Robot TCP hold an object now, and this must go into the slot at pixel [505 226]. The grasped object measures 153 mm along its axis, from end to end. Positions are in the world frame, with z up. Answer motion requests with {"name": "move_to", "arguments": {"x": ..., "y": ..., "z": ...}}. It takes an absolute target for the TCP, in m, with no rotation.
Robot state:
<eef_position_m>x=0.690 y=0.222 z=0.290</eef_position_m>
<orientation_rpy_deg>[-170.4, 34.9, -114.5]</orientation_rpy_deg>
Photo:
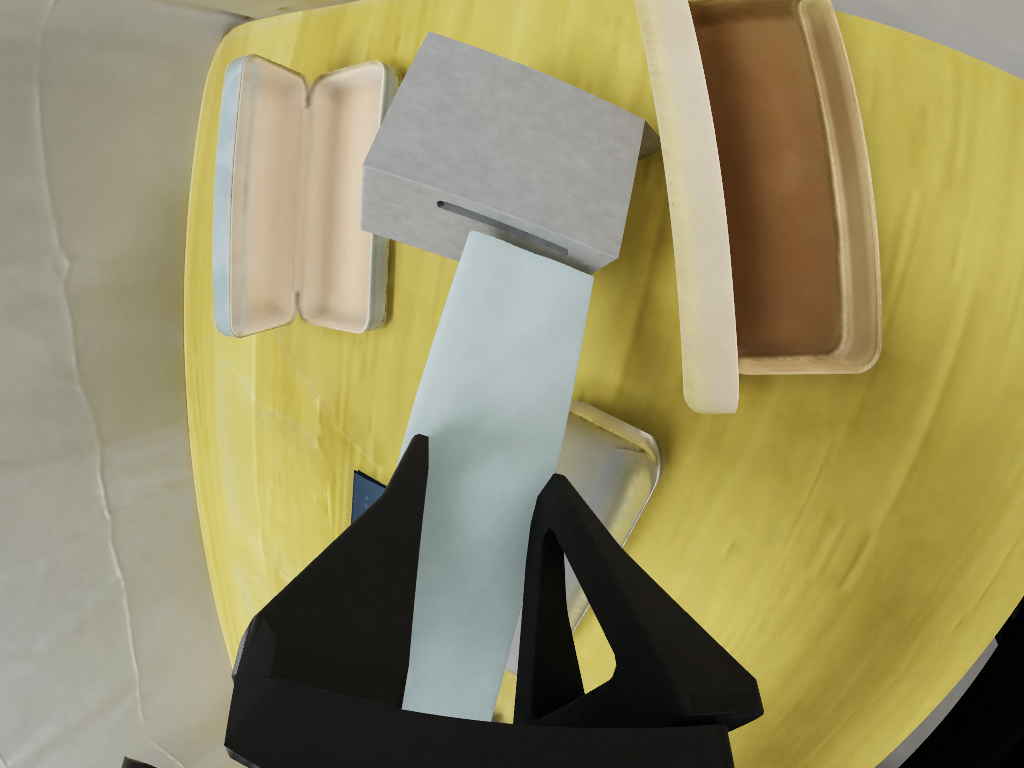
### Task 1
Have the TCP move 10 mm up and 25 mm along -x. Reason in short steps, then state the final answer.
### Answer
Now at x=0.690 y=0.222 z=0.290
Move by x=-0.025 y=0.000 z=0.010
x: 0.690 - 0.025 = 0.665
y: 0.222 + 0.000 = 0.222
z: 0.290 + 0.010 = 0.300
Final answer: {"name": "move_to", "arguments": {"x": 0.665, "y": 0.222, "z": 0.300}}
